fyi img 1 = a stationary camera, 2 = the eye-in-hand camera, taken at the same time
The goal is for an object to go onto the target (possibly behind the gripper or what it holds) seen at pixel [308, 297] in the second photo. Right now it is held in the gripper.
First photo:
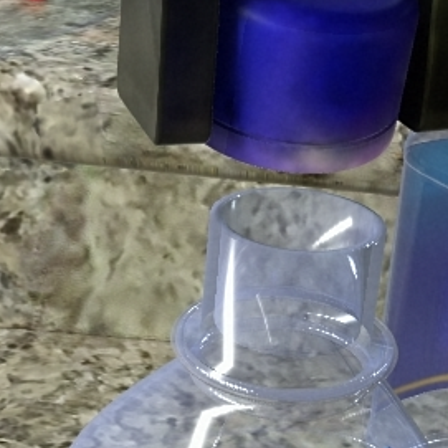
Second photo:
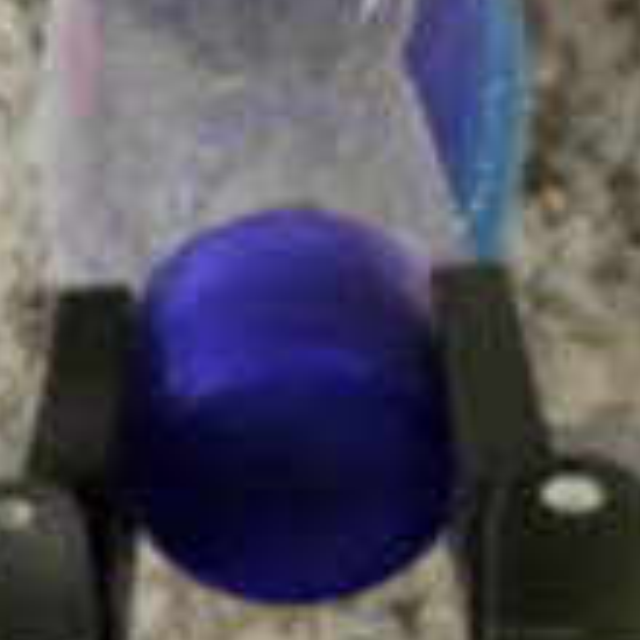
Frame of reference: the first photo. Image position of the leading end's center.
(285, 112)
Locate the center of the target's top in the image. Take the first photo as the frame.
(299, 218)
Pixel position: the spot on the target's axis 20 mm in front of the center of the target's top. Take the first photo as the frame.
(313, 83)
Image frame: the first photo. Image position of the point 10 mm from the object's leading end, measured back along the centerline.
(296, 49)
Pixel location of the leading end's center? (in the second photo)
(289, 338)
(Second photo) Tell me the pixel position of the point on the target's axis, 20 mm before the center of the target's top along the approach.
(319, 385)
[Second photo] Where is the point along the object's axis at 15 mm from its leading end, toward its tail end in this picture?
(293, 445)
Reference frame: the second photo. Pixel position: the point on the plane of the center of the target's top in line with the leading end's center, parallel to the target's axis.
(282, 275)
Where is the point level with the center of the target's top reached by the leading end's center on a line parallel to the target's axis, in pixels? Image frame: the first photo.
(275, 212)
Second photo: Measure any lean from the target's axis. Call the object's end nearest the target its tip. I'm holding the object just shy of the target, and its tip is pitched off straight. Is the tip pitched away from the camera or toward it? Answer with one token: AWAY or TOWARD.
TOWARD
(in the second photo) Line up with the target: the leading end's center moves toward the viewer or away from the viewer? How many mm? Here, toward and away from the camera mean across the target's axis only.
2.8 mm away
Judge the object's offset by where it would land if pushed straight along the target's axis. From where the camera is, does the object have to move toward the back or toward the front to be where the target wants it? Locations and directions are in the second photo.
back
